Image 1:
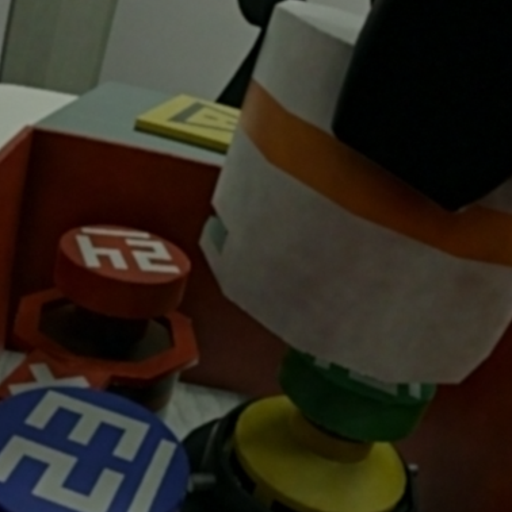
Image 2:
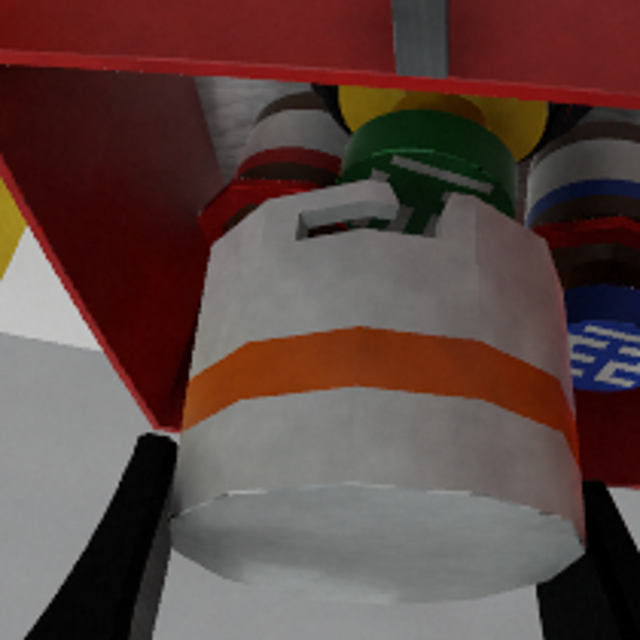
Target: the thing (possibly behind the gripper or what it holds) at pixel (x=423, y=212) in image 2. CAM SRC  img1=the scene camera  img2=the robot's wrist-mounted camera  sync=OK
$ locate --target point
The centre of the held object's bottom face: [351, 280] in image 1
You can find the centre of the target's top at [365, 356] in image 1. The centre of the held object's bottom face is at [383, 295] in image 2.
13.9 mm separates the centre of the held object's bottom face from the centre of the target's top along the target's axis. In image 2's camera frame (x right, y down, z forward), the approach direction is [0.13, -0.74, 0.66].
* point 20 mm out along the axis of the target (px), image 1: [401, 274]
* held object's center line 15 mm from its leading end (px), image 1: [379, 218]
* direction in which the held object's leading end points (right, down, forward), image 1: [-0.29, 0.71, 0.65]
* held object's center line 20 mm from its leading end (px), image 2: [380, 395]
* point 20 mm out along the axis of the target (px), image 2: [406, 304]
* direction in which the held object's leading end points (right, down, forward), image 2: [-0.01, -0.75, 0.66]
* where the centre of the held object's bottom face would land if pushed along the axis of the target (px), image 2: [395, 233]
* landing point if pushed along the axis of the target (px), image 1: [328, 336]
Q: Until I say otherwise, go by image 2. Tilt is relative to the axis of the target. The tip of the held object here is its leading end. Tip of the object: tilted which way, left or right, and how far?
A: 8° to the left
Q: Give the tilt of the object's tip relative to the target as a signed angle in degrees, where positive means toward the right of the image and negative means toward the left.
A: -8°
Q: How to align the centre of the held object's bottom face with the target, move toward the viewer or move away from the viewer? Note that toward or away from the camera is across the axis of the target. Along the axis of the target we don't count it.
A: toward
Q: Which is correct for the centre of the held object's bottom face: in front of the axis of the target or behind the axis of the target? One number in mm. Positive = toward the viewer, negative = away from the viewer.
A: -8
